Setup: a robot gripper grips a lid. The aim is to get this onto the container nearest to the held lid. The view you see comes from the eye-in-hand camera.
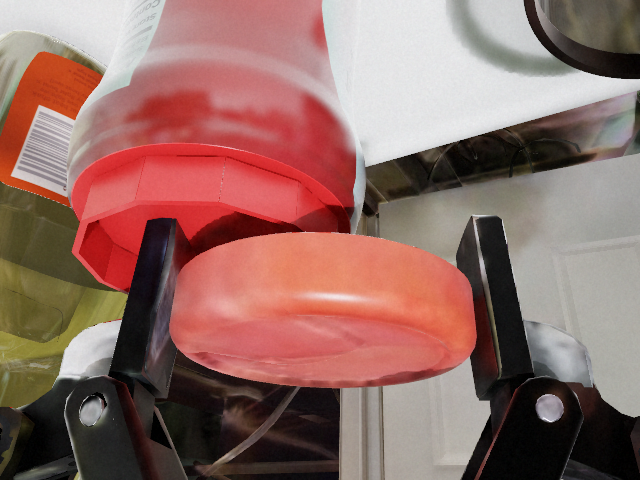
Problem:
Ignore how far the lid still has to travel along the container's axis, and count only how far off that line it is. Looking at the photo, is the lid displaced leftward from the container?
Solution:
No
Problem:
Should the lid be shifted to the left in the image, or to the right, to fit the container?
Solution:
It should be shifted to the left.
